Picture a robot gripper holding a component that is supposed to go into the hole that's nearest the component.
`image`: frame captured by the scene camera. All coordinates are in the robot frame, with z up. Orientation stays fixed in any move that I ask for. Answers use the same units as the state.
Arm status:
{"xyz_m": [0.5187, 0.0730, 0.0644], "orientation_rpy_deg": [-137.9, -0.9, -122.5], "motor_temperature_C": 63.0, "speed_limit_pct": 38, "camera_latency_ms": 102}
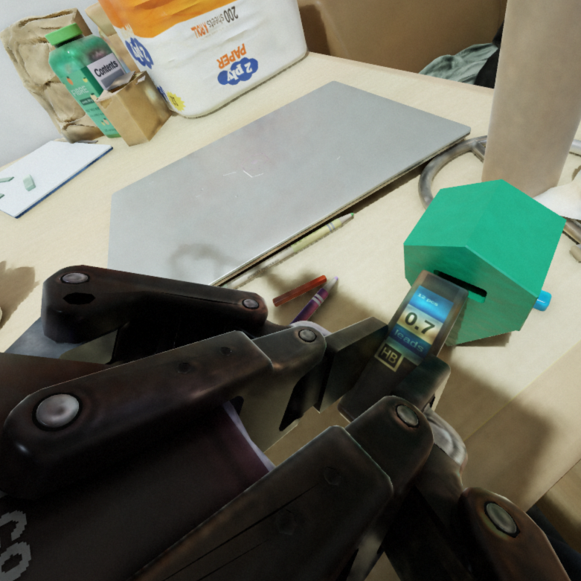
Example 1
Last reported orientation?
[-137.9, -0.9, -122.5]
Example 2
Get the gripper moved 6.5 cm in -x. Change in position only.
[-0.0650, 0.0000, 0.0000]
